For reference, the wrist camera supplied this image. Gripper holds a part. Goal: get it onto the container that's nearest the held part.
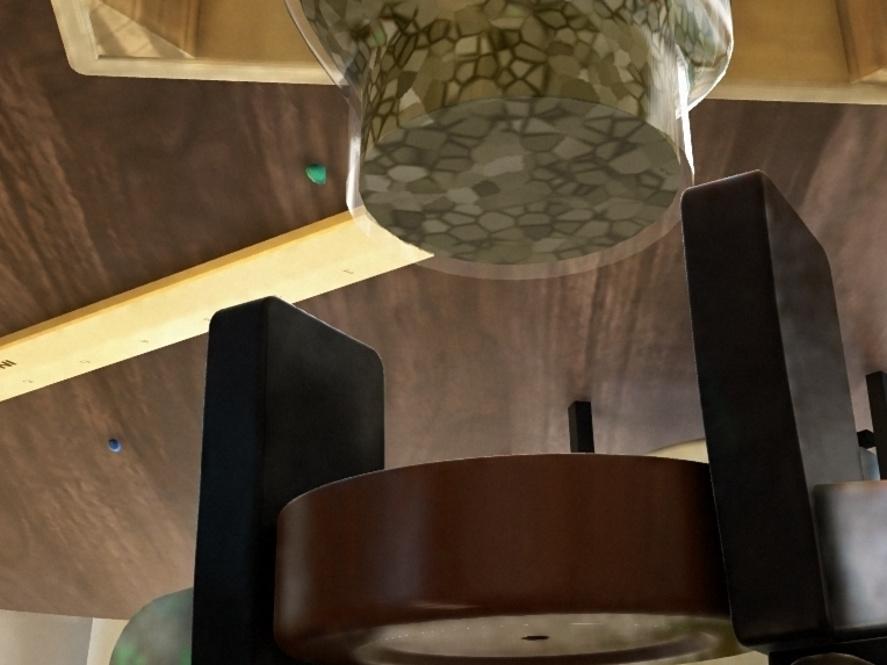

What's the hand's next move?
Swing the part's back end 6.1° toward the camera, pivoting on its leading end. Shift the part 4.0 mm away from the camera. Then push it straight on.
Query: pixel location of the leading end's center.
[531, 514]
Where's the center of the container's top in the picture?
[519, 199]
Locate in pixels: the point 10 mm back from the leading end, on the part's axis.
[535, 629]
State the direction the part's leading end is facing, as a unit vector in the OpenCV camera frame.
[-0.02, -0.92, 0.39]
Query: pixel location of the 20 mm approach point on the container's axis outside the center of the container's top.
[525, 373]
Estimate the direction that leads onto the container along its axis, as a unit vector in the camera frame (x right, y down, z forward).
[-0.02, -0.87, 0.49]
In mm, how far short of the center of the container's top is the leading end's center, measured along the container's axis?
35.7 mm
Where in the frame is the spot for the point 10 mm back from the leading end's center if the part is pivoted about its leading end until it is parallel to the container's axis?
[535, 626]
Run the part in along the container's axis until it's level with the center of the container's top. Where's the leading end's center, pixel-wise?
[520, 178]
